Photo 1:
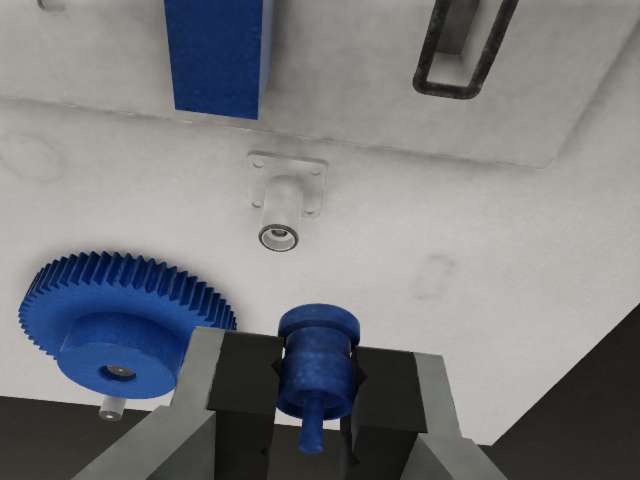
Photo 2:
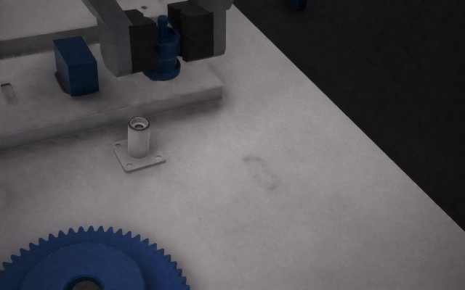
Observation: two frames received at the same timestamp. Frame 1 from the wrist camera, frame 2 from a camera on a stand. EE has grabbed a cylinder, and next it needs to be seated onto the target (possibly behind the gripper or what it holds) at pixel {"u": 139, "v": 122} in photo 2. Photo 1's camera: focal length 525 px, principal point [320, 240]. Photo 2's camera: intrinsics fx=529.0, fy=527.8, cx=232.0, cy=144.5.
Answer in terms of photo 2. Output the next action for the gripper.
Move the cylinder 7.5 mm left and 6.3 mm to the near side. Then push it straight on.
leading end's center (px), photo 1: [319, 324]
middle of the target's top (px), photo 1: [278, 239]
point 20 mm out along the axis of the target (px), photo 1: [266, 322]
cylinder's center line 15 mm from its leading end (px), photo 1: [314, 405]
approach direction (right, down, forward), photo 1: [0.05, -0.75, 0.66]
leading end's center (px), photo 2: [160, 70]
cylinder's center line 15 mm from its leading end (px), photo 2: [162, 35]
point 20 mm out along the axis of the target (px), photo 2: [139, 81]
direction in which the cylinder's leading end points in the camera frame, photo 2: [-0.13, 0.73, 0.67]
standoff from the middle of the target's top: 20.8 mm
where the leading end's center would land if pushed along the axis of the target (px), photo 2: [158, 113]
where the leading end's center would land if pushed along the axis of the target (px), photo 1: [325, 236]
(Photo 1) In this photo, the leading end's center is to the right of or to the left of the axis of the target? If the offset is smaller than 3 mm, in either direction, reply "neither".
right
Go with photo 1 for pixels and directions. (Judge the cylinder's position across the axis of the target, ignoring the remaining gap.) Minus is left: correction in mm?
-9.5 mm
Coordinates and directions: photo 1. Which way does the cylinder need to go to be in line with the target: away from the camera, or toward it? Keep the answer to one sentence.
It needs to go away from the camera.
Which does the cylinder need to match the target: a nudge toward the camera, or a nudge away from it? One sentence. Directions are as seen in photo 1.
It needs a nudge away from the camera.
